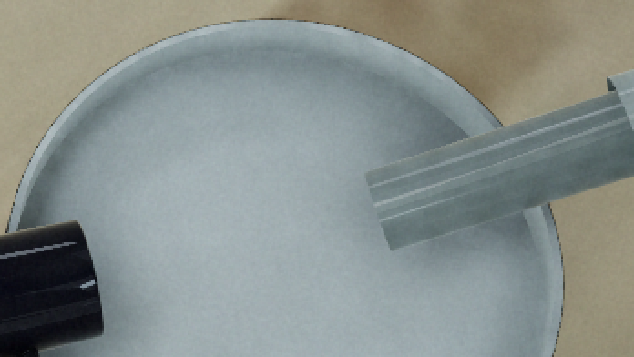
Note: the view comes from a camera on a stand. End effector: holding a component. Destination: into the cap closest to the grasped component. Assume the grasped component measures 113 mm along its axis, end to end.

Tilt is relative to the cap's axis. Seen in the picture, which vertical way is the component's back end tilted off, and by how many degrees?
Up, 5°
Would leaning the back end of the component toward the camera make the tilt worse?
Yes
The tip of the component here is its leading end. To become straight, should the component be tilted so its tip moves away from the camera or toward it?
It should be tilted so its tip moves toward the camera.
